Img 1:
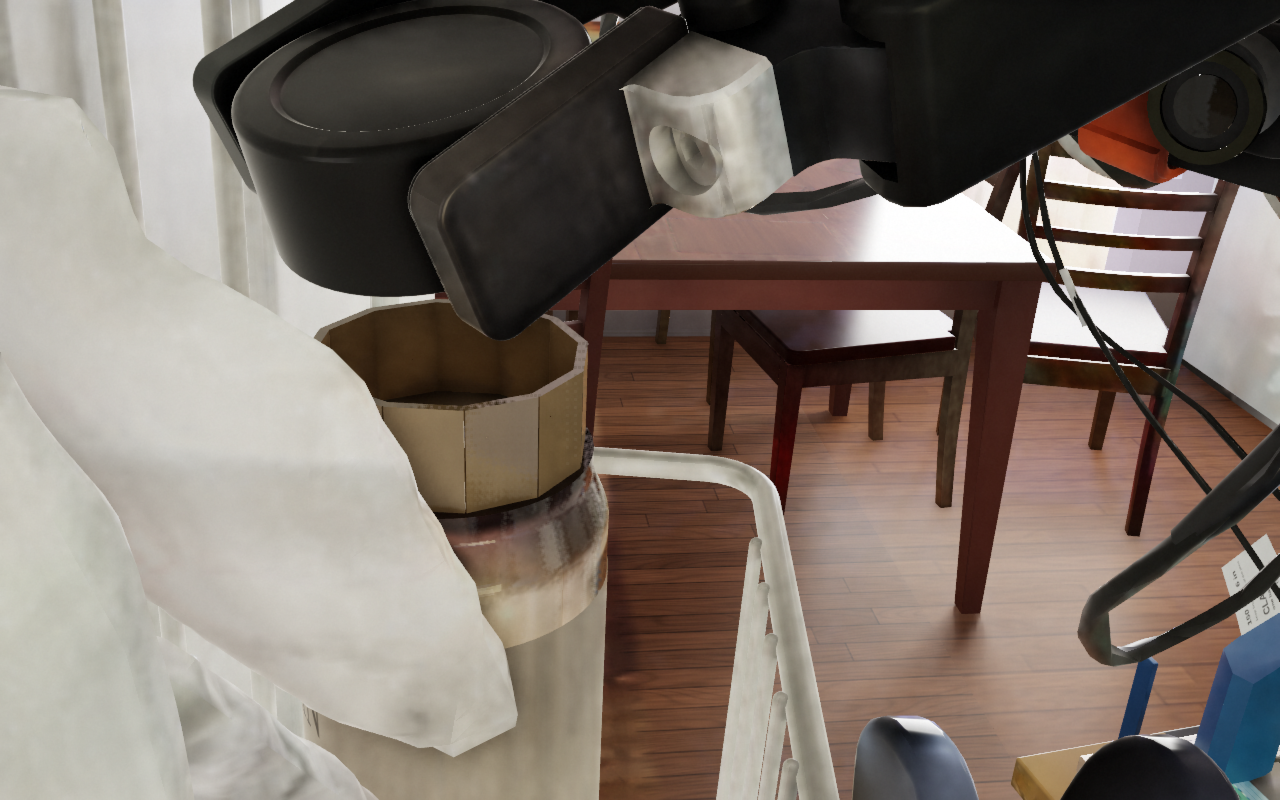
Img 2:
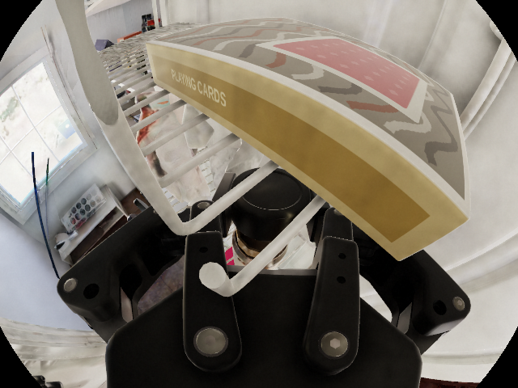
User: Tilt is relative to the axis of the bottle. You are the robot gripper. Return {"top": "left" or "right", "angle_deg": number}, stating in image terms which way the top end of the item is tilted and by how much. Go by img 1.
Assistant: {"top": "left", "angle_deg": 12}

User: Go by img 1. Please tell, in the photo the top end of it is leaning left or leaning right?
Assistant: left

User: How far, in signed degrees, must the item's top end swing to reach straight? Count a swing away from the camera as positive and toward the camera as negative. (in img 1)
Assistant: +13°

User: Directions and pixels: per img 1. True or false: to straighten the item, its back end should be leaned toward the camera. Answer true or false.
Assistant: false
